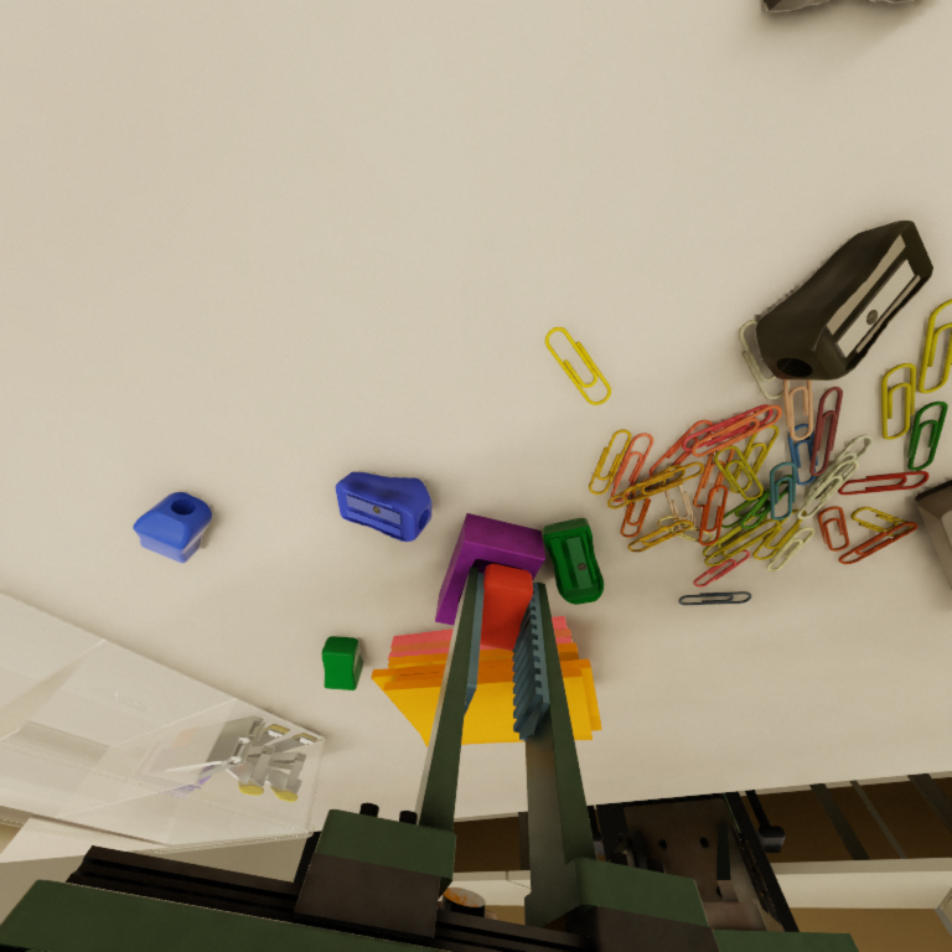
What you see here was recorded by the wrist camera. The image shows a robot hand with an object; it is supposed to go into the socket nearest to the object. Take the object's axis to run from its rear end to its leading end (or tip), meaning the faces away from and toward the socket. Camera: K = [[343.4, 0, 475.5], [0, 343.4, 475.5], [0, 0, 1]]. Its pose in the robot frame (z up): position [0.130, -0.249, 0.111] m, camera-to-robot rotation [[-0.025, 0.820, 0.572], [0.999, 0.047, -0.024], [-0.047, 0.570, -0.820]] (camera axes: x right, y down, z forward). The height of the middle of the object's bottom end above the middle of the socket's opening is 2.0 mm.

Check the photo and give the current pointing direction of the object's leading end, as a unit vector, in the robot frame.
[0.06, 0.02, -1.00]
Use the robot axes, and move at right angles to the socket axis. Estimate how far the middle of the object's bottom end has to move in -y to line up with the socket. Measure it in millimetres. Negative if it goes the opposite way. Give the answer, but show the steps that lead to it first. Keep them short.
Move right ≈ -5.0 mm, along [-0.05, 1.00, 0.00]
Move away from the camera ≈ -0.2 mm, along [1.00, 0.05, 0.00]
y: -5.0 × 1.0 + -0.2 × 0.05 = -5.0 mm
=> 5.0
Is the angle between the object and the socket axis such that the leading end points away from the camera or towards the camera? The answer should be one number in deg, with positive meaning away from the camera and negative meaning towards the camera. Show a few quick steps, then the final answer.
If it were straight, the object would be seen about 54° from end-on
It's seen about 50° from end-on
Its rear end leans 54 - 50 = 4° towards the camera, so its leading end points away from the camera
=> 4
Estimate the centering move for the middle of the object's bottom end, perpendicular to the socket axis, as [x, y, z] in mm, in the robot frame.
[0.1, -5.0, 0.0]
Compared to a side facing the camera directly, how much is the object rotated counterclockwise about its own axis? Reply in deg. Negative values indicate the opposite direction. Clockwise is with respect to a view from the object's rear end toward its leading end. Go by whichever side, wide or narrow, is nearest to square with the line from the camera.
-14
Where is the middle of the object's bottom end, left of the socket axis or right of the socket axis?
Right
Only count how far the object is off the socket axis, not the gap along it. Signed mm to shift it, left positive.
5.0 mm
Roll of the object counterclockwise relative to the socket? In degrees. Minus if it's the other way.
3
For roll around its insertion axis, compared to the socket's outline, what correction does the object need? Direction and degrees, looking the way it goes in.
Clockwise 3°
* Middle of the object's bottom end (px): (499, 594)
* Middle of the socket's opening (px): (487, 590)
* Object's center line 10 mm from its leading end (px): (498, 614)
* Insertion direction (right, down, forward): [0.05, -0.57, 0.82]
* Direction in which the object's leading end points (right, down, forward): [0.07, -0.52, 0.85]
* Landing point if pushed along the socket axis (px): (499, 590)
